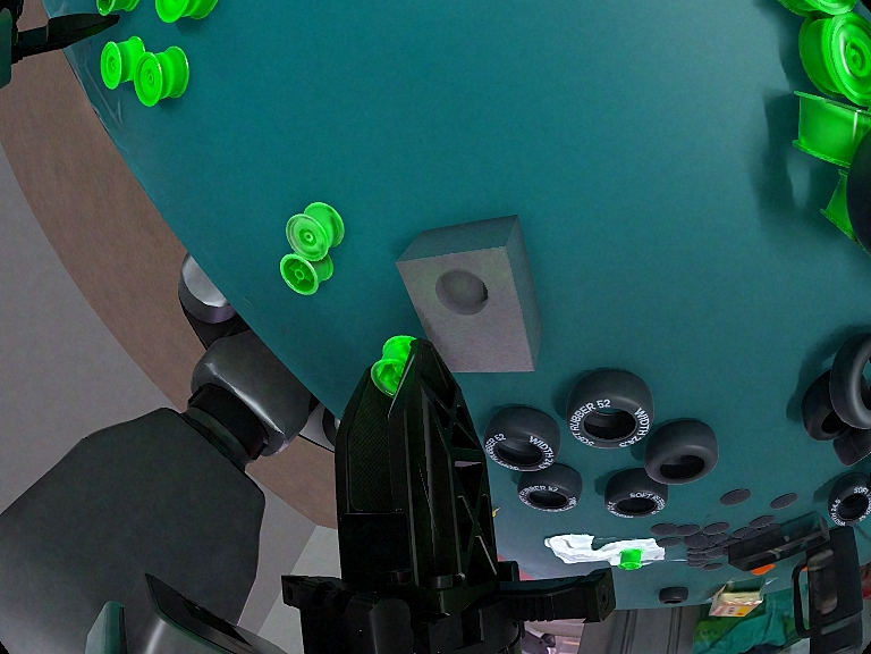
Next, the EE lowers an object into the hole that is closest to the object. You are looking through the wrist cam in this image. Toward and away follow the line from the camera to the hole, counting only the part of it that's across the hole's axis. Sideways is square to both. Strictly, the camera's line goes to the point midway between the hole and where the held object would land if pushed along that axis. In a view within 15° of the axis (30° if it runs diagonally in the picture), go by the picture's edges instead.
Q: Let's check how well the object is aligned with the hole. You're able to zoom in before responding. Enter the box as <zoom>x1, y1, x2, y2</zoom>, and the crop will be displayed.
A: <zoom>350, 250, 520, 420</zoom>
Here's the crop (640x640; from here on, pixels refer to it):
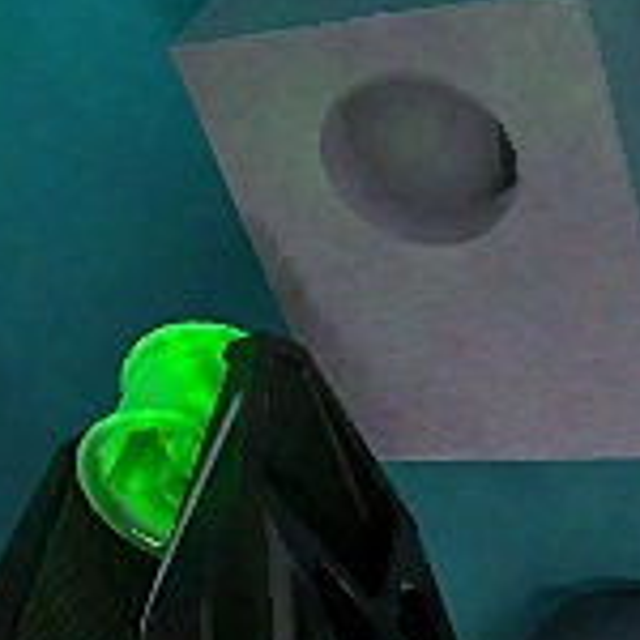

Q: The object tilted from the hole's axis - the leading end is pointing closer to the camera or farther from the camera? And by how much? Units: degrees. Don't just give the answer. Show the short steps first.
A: If it were straight, the object would be seen about 51° from end-on
It's seen about 48° from end-on
Its back end leans 51 - 48 = 3° closer to the camera, so its leading end points farther from the camera
=> 3 deg farther

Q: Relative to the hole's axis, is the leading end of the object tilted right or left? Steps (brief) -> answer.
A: Leading end at [224, 403]
10 mm back along its center line: [190, 478]
If it were straight, that would be at [182, 477]
The difference has a component of 7.5 px right
At about 11.11 px/mm, that's 7.5 / 11.11 = 0.7 mm
Its back end leans asin(0.7 / 10) = 4° that way, so its leading end points left
=> left

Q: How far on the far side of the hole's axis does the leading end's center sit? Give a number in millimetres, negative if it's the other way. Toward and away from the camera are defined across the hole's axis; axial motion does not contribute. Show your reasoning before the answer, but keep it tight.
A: Leading end at [224, 403], hole at [417, 162]
Gap along the axis ≈ 30.9 mm
Pushed straight in, it lands at [329, 213]
Its miss has a component of 86.5 px farther from the camera
Scale that way ≈ 7.14 px/mm
Offset = 86.5 / 7.14 = 12.1 mm
=> +12.1

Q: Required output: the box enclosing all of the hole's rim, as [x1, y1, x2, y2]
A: [319, 72, 517, 246]

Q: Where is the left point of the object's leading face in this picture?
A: [127, 357]

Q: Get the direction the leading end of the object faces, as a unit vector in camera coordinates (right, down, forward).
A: [0.25, -0.62, 0.75]
